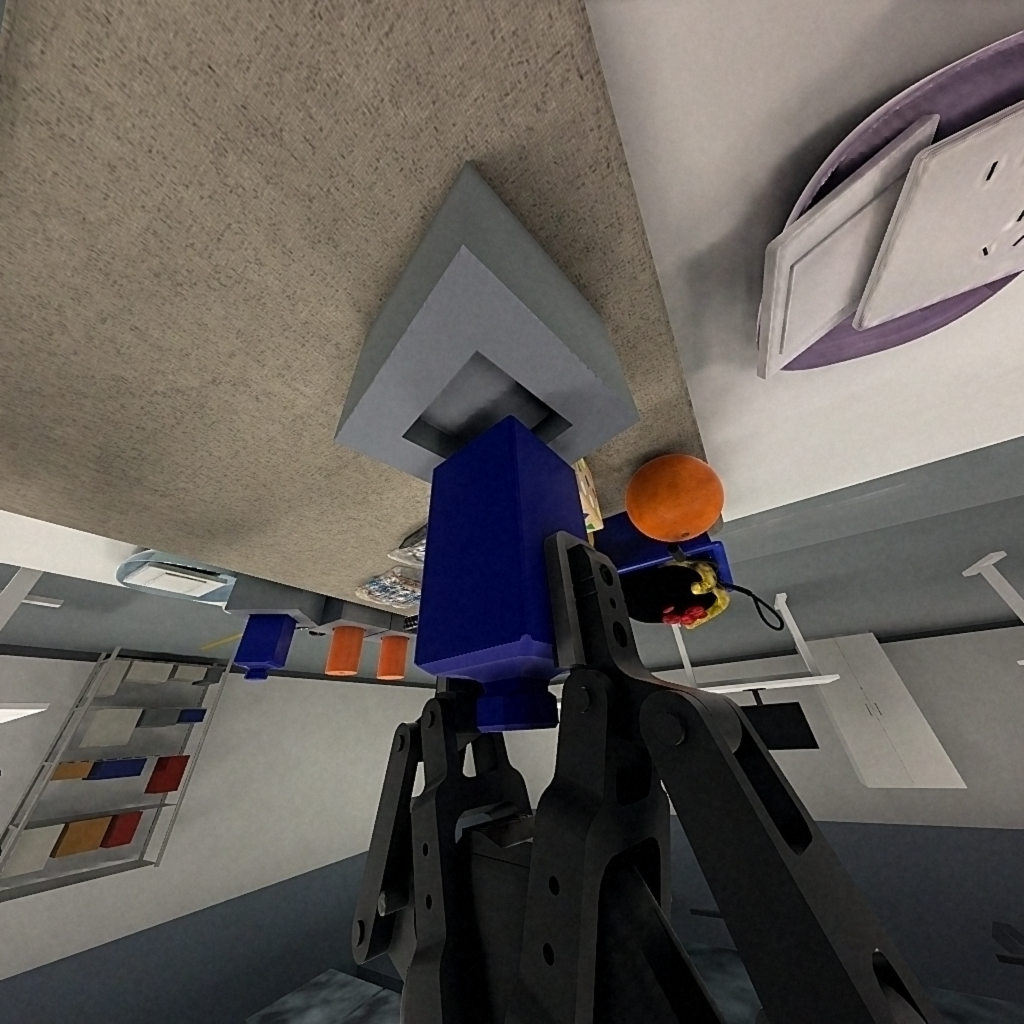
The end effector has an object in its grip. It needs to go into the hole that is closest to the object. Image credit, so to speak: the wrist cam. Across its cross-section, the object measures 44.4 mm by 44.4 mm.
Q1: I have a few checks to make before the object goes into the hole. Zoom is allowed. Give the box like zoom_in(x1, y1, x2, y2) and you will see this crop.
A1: zoom_in(130, 350, 730, 950)
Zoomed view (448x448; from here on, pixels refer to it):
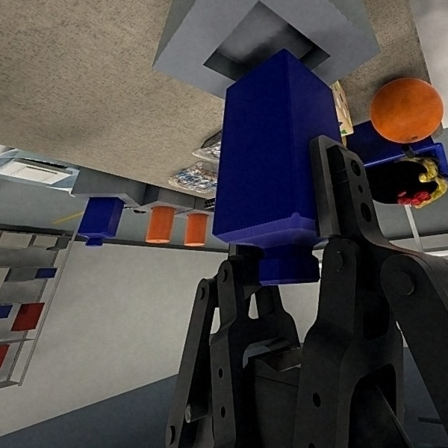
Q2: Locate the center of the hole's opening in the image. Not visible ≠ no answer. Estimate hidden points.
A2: (266, 60)
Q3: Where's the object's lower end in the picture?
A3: (280, 88)
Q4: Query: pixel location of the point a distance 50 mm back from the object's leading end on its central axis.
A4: (284, 170)
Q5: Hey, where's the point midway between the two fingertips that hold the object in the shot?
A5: (287, 172)
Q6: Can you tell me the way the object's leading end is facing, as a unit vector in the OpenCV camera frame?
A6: [-0.05, -0.84, 0.55]
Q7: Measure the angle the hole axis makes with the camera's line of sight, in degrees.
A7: 44 degrees
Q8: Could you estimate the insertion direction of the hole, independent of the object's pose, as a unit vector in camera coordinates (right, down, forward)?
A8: [-0.06, -0.84, 0.54]
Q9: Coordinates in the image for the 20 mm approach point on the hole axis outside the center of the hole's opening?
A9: (267, 88)
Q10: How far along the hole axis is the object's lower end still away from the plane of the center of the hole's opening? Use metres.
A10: 0.0068 m
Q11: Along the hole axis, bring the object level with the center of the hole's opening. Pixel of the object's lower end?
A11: (279, 80)
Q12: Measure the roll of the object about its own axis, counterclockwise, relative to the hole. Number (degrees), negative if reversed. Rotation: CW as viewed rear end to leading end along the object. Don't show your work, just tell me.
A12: -6
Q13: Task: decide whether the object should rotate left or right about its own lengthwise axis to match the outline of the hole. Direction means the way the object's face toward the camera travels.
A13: Left
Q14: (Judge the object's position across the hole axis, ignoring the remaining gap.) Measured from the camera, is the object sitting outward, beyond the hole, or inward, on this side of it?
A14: Outward
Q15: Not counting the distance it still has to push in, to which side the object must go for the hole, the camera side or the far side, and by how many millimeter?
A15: To the camera side, 16.2 mm.
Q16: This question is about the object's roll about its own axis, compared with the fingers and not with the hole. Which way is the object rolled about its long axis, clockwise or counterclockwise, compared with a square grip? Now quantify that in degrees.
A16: Clockwise, 6 degrees
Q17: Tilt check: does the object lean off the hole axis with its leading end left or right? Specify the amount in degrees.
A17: 0 degrees
